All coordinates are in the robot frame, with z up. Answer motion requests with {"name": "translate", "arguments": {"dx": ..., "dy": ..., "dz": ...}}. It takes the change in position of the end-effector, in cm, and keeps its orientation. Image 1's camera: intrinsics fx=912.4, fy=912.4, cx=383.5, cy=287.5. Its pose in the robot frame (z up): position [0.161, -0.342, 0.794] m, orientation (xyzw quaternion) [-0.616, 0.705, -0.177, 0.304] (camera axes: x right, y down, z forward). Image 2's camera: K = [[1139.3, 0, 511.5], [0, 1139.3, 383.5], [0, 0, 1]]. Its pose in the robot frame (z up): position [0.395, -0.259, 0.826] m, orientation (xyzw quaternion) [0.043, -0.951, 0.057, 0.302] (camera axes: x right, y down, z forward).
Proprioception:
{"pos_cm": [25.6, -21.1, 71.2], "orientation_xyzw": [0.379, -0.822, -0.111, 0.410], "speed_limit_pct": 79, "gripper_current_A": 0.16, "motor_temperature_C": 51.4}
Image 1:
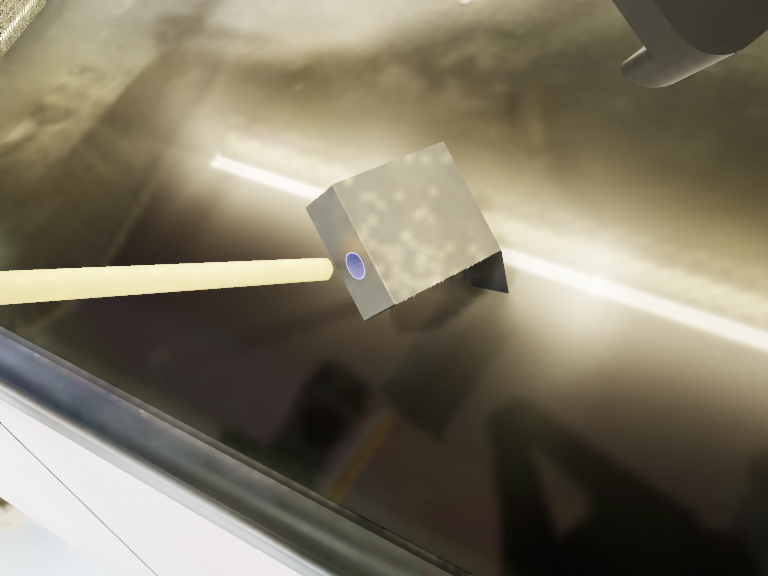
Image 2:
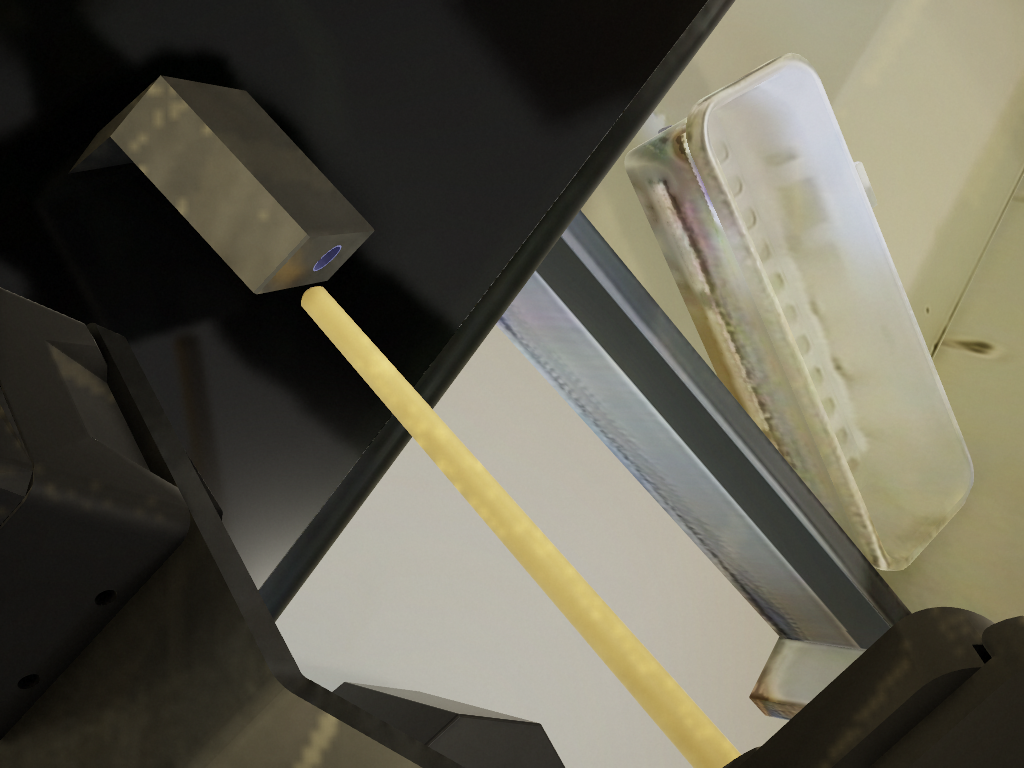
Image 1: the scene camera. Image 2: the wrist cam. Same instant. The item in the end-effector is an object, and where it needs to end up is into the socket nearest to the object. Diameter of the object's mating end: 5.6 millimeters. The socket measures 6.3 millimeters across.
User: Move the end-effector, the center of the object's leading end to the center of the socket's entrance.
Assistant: {"name": "translate", "arguments": {"dx": -0.2, "dy": -0.7, "dz": 0.2}}

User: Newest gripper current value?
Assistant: 0.16 A
